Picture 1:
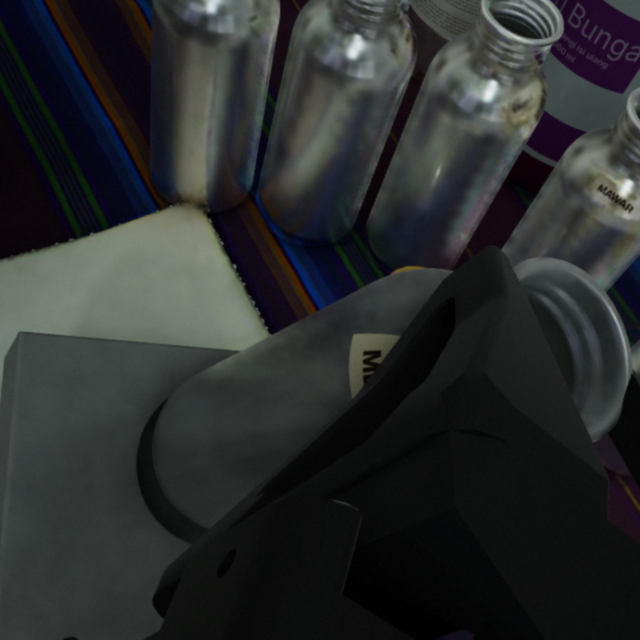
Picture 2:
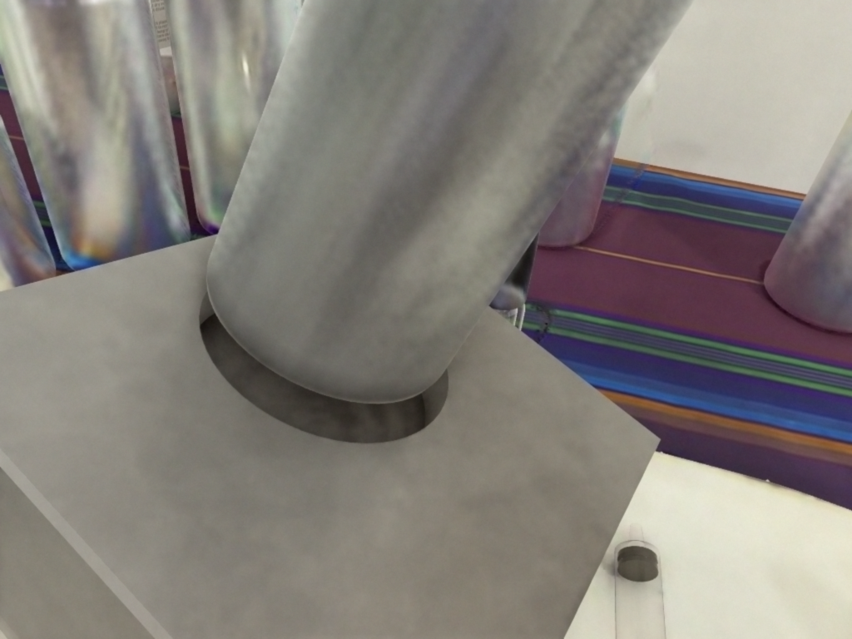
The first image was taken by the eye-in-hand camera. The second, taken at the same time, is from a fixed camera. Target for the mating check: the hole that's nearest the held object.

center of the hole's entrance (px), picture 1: (220, 462)
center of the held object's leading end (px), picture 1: (230, 448)
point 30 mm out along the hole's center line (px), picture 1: (254, 449)
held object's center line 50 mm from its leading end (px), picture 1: (301, 426)
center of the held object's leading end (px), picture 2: (331, 312)
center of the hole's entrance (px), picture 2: (332, 340)
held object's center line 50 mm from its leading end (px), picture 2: (441, 96)
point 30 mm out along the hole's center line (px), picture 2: (387, 223)
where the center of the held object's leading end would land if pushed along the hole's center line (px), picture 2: (325, 325)
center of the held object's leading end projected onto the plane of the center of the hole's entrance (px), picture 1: (226, 450)

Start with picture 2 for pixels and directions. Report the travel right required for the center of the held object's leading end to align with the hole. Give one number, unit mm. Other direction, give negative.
+3

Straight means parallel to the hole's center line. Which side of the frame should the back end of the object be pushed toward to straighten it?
Left

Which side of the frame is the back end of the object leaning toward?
Right

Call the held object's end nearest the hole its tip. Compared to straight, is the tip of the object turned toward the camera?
Yes

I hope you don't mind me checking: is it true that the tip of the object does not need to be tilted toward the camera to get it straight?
Yes

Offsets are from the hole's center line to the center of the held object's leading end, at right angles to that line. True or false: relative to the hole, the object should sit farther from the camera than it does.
False

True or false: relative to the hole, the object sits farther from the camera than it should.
True

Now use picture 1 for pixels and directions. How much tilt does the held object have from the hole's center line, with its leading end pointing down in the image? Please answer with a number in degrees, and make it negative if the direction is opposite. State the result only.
-2

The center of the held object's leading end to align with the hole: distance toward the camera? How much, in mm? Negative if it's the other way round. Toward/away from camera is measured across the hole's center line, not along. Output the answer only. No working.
+3

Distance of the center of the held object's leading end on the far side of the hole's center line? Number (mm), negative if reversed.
+3
